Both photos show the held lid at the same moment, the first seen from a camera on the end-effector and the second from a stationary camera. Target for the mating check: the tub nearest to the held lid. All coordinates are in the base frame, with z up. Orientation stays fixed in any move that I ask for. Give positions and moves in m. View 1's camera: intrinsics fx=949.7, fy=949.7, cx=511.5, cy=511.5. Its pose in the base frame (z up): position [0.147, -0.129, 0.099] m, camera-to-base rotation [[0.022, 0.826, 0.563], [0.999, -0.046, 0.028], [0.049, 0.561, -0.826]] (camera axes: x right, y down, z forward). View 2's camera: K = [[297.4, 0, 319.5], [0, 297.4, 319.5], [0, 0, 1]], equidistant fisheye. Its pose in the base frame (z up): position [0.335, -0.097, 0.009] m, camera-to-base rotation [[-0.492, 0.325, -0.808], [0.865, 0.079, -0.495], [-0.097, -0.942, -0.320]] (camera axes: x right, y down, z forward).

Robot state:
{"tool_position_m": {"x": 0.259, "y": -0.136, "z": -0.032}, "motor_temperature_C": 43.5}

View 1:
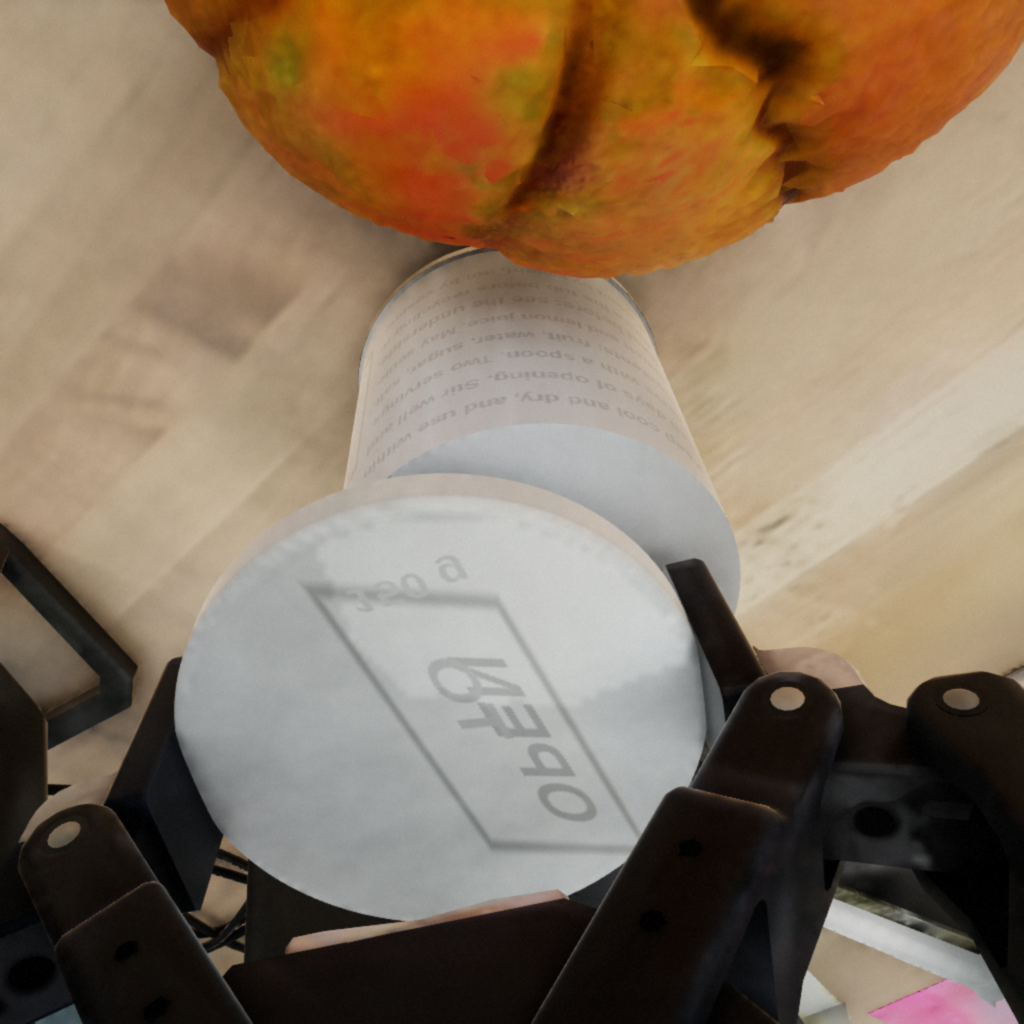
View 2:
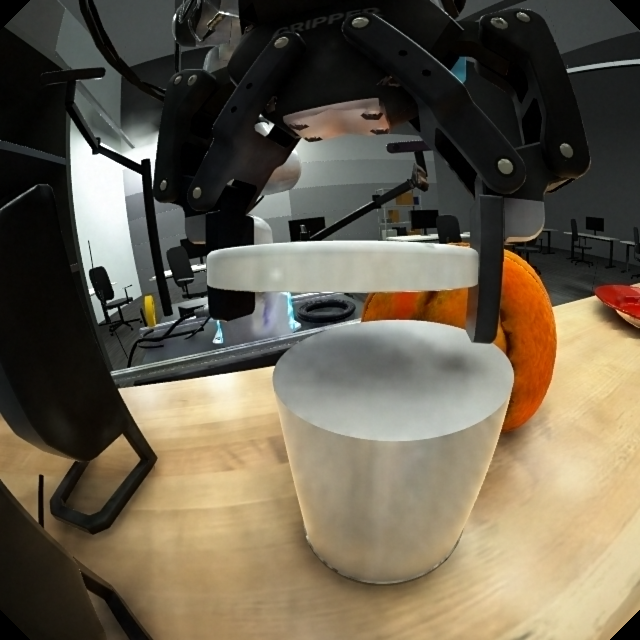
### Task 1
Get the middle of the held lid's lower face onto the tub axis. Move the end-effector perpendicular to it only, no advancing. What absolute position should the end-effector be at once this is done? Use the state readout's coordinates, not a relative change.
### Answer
{"x": 0.260, "y": -0.120, "z": -0.032}
